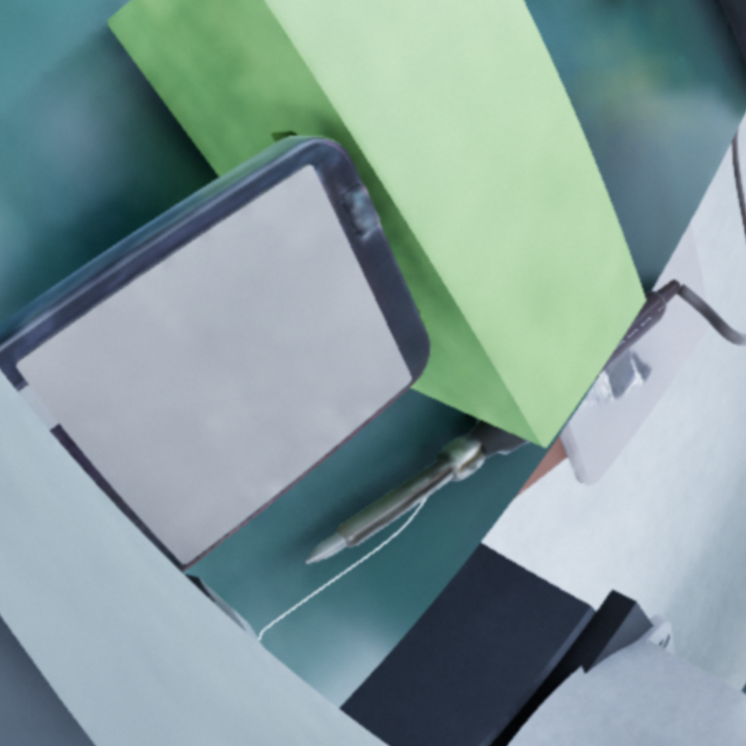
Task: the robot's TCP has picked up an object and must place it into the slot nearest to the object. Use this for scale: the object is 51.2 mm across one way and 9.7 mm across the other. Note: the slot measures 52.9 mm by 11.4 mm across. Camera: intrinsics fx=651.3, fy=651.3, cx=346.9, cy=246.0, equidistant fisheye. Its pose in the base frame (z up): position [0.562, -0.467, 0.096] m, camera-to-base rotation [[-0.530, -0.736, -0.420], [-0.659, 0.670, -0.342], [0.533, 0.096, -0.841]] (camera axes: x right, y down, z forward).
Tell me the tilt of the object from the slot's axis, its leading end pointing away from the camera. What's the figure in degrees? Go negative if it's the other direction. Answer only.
3

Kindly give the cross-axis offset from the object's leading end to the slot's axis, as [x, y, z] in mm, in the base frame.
[-2.8, 0.0, -16.1]

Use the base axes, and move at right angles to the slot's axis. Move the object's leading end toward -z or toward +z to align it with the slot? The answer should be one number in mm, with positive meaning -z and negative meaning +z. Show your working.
Move to the right ≈ -5.2 mm, along [-0.88, 0.00, 0.47]
Move further from the camera ≈ 15.5 mm, along [-0.47, 0.00, -0.88]
z: -5.2 × 0.47 + 15.5 × -0.88 = -16.1 mm
Answer: 16.1

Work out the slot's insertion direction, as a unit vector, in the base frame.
[0.00, -1.00, 0.00]

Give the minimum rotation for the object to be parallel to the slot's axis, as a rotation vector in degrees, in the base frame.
[1, 0, 9]

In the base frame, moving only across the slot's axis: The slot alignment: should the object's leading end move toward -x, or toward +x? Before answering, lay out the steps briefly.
Move to the right ≈ -5.2 mm, along [-0.88, 0.00, 0.47]
Move further from the camera ≈ 15.5 mm, along [-0.47, 0.00, -0.88]
x: -5.2 × -0.88 + 15.5 × -0.47 = -2.7 mm
Answer: -x

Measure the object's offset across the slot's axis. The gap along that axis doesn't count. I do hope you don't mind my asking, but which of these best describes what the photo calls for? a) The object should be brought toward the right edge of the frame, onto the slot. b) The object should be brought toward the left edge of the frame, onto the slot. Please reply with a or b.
b

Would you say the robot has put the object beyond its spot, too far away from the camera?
No

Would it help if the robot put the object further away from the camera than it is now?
Yes

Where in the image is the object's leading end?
(384, 255)

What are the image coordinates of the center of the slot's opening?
(358, 241)

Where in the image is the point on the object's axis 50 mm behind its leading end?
(138, 440)

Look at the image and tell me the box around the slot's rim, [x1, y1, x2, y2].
[275, 131, 425, 327]

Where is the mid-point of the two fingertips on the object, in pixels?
(53, 495)

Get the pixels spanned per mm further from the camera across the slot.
1.9

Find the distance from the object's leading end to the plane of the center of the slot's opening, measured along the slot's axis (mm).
4.5 mm

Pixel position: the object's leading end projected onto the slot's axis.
(343, 256)
